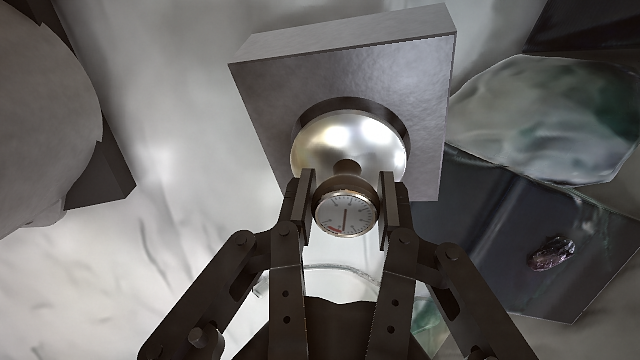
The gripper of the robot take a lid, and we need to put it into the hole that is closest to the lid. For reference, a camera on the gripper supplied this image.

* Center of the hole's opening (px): [348, 149]
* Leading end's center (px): [347, 162]
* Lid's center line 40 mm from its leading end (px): [345, 206]
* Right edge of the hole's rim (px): [408, 157]
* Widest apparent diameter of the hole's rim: 120 px
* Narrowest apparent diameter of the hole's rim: 93 px
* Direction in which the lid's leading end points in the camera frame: [0.10, -0.62, 0.78]
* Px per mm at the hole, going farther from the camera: 1.2
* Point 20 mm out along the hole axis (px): [345, 171]
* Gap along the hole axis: 8.0 mm
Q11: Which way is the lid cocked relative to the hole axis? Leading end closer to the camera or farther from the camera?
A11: Farther
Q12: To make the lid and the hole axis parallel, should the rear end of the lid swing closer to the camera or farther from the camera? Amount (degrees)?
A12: Farther, 8 degrees
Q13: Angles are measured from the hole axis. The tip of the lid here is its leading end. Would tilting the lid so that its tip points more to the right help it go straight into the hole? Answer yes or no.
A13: yes
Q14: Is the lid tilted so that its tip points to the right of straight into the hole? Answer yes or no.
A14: no
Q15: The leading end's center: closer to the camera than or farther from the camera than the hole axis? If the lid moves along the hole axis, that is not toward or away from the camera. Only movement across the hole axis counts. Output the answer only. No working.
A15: Farther
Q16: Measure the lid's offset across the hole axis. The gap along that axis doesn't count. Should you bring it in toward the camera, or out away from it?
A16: In toward the camera
